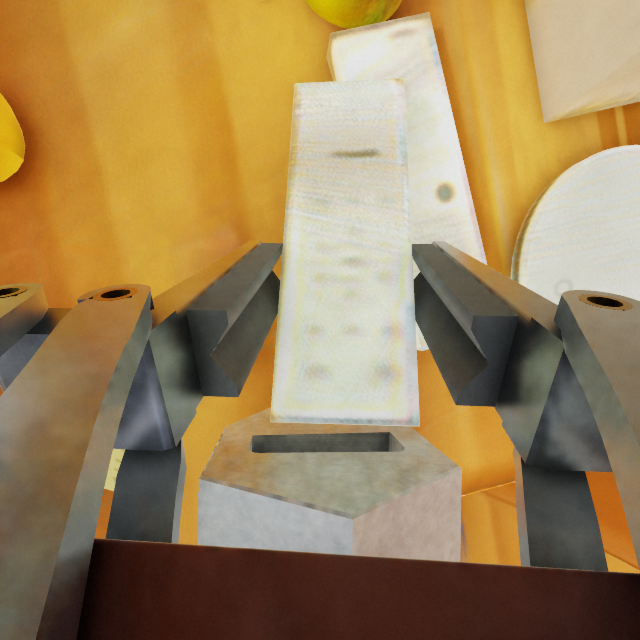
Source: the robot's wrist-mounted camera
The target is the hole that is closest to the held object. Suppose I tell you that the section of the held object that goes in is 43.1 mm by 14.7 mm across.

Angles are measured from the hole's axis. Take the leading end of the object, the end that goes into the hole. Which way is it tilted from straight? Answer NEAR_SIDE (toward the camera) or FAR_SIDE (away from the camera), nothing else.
NEAR_SIDE
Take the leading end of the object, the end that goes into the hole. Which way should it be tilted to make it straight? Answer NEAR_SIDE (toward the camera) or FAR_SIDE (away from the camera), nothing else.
FAR_SIDE
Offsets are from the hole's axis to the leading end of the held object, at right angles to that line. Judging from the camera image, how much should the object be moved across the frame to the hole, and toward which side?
5 mm toward the left
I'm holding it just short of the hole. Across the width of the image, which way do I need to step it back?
To the left.
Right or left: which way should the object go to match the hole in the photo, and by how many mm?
Left, 5 mm
